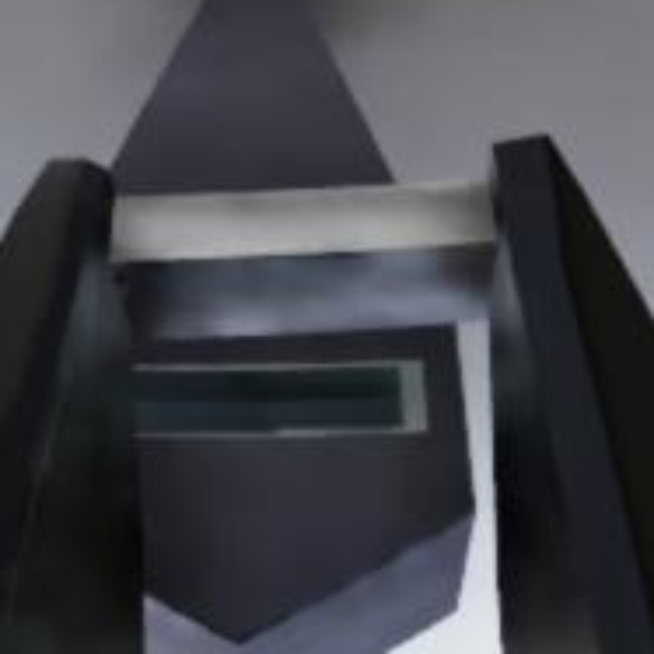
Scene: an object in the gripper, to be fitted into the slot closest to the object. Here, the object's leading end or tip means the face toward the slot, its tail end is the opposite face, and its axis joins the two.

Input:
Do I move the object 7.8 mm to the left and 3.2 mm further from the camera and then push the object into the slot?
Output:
Yes. It's already straight, so go ahead.
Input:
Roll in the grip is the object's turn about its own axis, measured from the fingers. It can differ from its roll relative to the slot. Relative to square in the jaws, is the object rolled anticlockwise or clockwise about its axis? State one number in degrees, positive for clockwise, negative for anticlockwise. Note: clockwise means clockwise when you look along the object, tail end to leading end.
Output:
-2.7
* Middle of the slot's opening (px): [240, 400]
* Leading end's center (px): [317, 301]
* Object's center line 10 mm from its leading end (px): [312, 230]
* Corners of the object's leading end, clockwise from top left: [135, 278], [495, 258], [506, 318], [132, 339]
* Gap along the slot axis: 21.4 mm
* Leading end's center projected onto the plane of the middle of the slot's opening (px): [324, 420]
